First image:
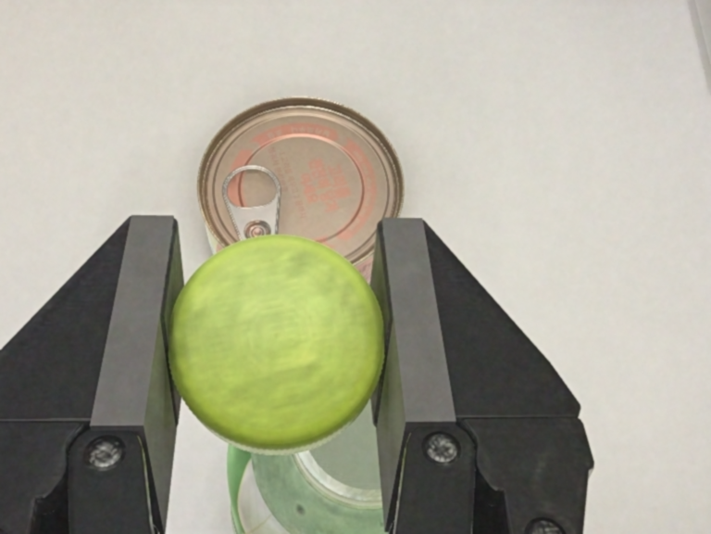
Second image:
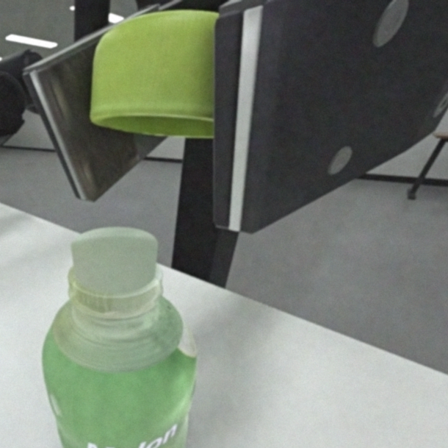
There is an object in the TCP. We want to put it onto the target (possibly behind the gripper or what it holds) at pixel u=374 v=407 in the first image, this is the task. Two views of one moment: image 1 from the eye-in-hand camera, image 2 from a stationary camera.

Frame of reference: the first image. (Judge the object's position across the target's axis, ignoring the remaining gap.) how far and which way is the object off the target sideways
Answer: 16.9 mm left
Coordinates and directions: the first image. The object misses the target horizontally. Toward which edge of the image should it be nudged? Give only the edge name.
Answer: right
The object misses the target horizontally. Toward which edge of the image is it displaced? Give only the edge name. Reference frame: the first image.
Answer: left
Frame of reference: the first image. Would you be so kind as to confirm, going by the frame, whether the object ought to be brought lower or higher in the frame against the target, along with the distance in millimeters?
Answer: Lower, 1.1 mm
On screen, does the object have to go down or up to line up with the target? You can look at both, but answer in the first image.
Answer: Down
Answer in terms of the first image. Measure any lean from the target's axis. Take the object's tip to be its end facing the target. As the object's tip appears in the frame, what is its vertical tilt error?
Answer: Tip tilted up
